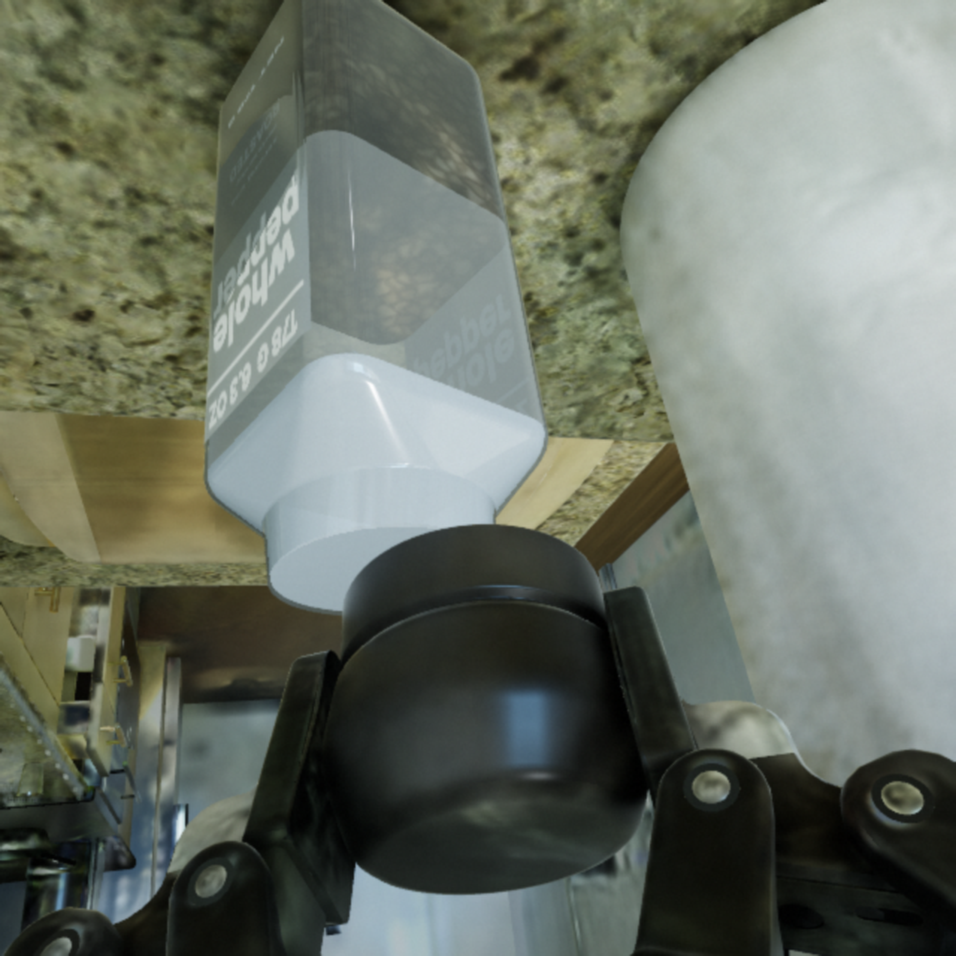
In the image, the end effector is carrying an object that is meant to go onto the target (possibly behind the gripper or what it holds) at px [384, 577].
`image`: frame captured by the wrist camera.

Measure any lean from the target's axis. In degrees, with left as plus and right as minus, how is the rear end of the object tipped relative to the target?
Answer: +1.6°
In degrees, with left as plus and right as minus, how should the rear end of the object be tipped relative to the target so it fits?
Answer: -1.6°
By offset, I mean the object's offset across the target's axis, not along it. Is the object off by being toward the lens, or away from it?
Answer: Away from the lens, 1.9 mm.
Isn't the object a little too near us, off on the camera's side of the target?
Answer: No
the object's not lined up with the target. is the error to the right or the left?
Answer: to the right
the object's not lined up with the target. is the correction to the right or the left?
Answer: to the left
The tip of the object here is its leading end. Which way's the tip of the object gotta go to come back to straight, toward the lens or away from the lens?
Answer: Toward
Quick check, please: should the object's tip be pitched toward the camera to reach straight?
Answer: Yes
